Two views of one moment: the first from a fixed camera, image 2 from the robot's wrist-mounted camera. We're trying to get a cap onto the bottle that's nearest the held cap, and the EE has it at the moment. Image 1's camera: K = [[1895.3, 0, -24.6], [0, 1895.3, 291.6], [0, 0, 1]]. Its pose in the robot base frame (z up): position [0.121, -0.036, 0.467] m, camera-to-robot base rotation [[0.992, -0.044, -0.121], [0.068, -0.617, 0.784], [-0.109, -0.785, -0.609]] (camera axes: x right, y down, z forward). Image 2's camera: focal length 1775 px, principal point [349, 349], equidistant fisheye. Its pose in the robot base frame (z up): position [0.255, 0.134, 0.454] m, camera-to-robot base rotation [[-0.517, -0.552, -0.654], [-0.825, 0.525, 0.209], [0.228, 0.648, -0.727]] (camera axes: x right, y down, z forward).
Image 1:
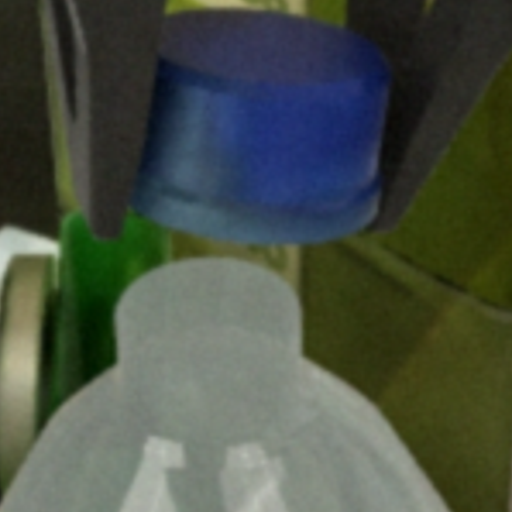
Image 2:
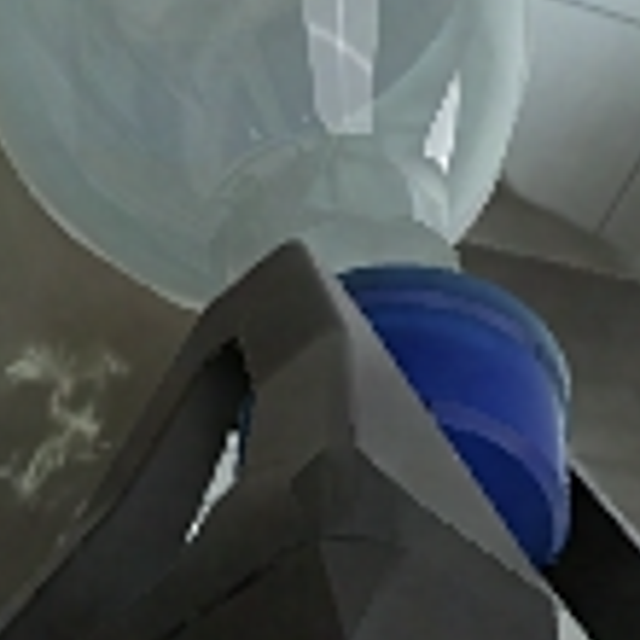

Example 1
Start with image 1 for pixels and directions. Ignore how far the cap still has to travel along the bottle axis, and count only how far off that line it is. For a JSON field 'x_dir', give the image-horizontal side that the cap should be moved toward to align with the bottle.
left

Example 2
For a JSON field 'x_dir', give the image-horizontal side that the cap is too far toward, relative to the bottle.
right

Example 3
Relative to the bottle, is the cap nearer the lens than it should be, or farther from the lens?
Nearer

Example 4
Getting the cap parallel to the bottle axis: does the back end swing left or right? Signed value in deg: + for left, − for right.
8.7

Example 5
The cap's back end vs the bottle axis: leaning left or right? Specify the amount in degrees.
8.7° right

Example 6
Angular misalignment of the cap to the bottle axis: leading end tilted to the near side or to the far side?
near side

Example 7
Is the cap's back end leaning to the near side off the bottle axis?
no
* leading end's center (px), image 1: [242, 189]
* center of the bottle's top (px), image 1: [207, 312]
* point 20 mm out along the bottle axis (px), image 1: [202, 196]
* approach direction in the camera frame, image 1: [0.11, 0.79, 0.61]
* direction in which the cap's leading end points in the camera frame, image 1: [-0.06, 0.90, 0.44]
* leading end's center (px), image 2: [402, 395]
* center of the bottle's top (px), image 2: [356, 302]
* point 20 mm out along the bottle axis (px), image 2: [398, 416]
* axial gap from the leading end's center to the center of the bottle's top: 22.9 mm
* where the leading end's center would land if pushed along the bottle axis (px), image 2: [352, 263]
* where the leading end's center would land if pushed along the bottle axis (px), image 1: [245, 323]
